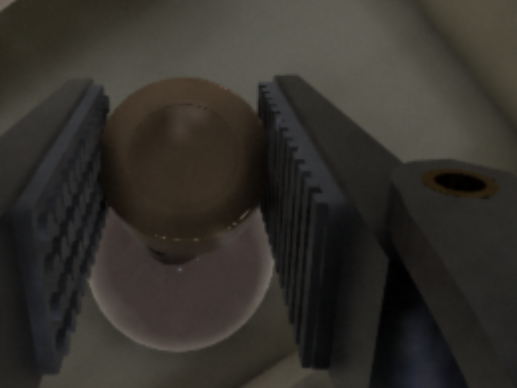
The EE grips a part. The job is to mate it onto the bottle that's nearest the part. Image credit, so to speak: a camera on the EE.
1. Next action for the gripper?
Shift the part 7.2 mm left and 5.9 mm toward the top of the picture. Then push it straight on.
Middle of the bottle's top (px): (168,216)
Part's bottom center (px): (185,180)
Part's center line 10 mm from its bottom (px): (184,164)
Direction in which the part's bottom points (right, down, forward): [0.00, 0.24, 0.97]
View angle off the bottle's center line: 12.8 deg
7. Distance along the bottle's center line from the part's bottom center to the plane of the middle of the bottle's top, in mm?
Can't tell exactly when looking along the axis: roughly 51 to 69 mm. A look from the side would settle it.
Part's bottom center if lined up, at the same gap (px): (148,151)
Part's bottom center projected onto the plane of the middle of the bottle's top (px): (193,236)
